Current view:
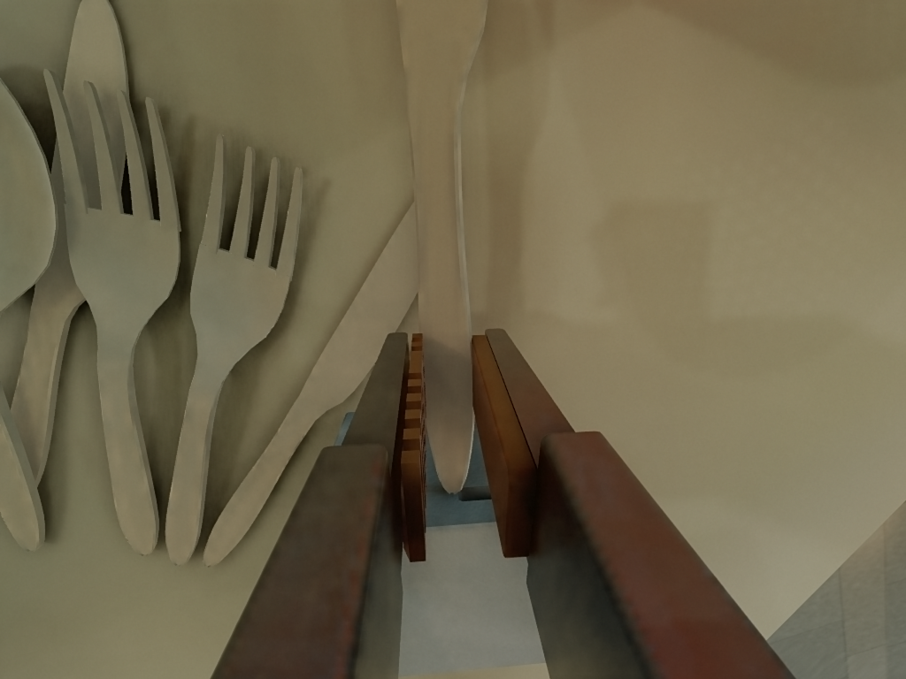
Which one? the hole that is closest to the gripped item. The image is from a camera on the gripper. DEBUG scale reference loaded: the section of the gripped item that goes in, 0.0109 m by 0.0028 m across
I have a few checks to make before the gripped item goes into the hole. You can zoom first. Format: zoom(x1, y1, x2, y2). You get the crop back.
zoom(330, 370, 530, 570)
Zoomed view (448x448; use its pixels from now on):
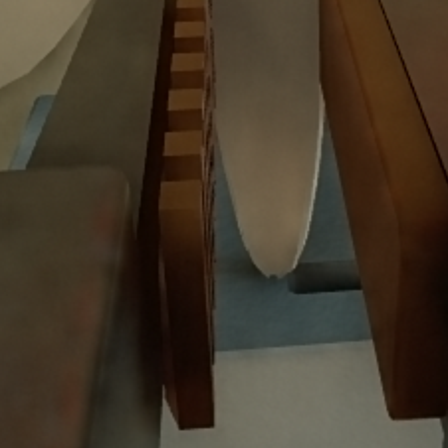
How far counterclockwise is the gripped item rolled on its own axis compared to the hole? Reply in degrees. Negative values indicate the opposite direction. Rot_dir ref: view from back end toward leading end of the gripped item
-19
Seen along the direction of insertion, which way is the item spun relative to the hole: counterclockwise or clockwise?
It's spun clockwise.
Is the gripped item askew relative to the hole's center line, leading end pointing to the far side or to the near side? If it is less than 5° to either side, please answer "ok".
ok
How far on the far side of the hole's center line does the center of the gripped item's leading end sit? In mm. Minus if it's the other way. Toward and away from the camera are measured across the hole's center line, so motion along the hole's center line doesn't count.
0.3
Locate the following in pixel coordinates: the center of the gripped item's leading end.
(276, 269)
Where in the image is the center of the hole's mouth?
(347, 274)
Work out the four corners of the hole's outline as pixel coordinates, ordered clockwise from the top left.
(285, 264), (402, 255), (410, 286), (288, 295)
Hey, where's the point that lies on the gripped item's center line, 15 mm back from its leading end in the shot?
(270, 147)
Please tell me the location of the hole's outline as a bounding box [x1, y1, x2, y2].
[285, 255, 410, 295]
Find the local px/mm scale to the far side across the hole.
7.1
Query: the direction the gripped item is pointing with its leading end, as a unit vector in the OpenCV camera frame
[0.04, 0.94, 0.34]
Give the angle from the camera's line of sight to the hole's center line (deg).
47°
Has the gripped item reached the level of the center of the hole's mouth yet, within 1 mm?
Yes
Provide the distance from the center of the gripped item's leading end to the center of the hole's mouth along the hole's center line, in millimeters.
0.6 mm
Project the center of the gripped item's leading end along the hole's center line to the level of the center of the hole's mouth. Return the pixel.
(276, 273)
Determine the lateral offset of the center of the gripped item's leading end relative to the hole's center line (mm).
7.3 mm
